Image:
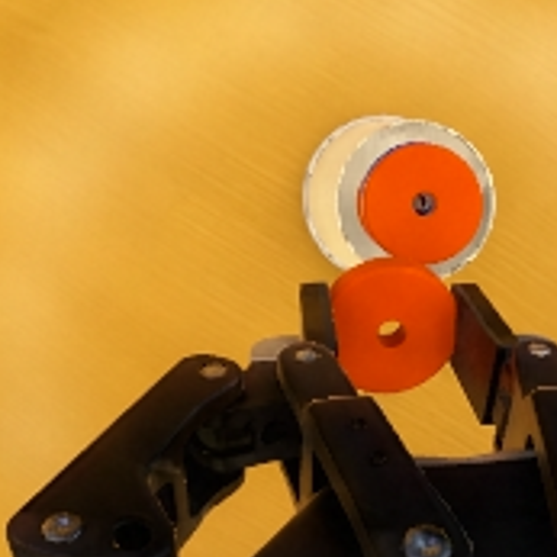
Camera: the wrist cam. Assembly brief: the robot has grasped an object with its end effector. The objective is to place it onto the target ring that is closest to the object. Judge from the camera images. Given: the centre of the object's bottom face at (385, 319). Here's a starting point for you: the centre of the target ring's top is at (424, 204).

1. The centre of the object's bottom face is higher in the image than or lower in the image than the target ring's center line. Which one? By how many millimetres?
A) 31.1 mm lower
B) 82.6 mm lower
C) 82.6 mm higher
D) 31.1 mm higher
A
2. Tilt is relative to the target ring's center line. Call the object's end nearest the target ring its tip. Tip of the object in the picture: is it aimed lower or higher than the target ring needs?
higher
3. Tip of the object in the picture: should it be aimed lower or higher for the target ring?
lower
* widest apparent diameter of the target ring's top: 122 px
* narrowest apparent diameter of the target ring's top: 117 px
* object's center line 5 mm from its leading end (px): (388, 326)
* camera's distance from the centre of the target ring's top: 19.4 cm
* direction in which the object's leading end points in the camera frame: [-0.02, -0.31, 0.95]
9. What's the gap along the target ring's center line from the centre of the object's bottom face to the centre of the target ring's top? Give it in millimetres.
Can't tell exactly when looking along the axis: probably 10 to 31 mm. A look from the side would help.
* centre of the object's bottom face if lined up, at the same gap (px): (437, 205)
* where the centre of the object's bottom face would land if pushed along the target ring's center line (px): (379, 306)
